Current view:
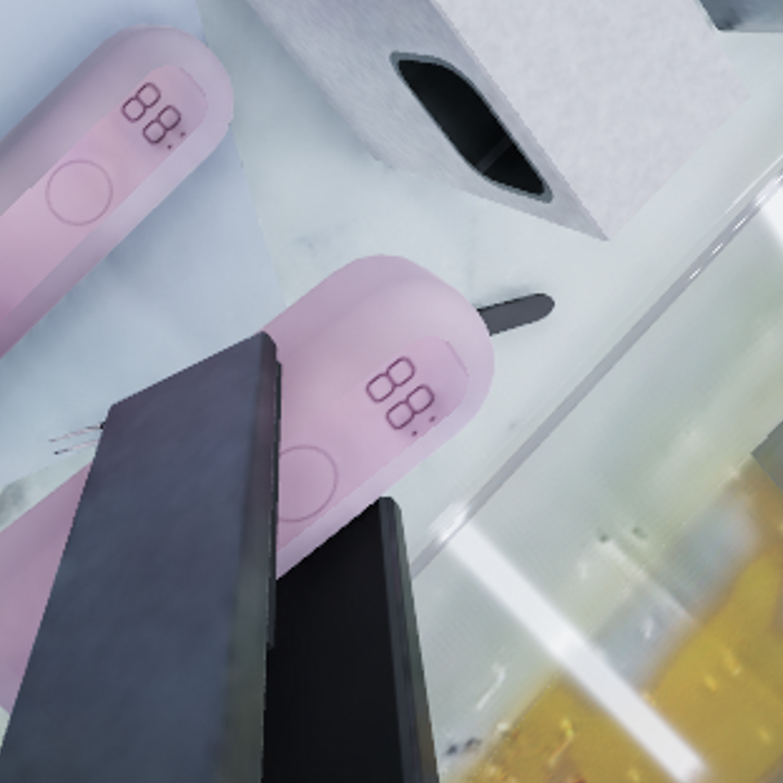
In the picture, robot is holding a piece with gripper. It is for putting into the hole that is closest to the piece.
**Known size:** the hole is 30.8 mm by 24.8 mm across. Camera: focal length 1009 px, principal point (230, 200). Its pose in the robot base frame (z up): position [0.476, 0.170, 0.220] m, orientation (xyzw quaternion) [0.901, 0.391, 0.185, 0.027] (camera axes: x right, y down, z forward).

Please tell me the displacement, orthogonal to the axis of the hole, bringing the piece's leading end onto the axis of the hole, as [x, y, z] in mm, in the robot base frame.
[-15.6, 0.0, -11.9]

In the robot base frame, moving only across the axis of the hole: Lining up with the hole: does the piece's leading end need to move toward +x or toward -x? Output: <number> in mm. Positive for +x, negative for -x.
-15.6

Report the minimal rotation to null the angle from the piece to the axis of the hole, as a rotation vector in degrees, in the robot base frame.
[-4, 0, 6]

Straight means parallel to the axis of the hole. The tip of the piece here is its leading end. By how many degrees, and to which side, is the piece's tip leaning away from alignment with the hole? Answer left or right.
7 degrees, right

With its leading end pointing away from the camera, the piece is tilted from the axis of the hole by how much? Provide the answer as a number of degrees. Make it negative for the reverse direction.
0

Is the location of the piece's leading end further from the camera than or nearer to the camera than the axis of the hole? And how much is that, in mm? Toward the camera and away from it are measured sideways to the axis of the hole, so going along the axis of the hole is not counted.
Nearer, 2.2 mm

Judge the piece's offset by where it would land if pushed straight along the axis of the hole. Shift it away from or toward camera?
Away
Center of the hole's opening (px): (468, 126)
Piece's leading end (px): (459, 299)
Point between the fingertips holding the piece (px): (258, 461)
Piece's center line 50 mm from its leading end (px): (222, 486)
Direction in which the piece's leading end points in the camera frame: [0.79, -0.61, 0.07]
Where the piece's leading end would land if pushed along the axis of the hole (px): (555, 201)
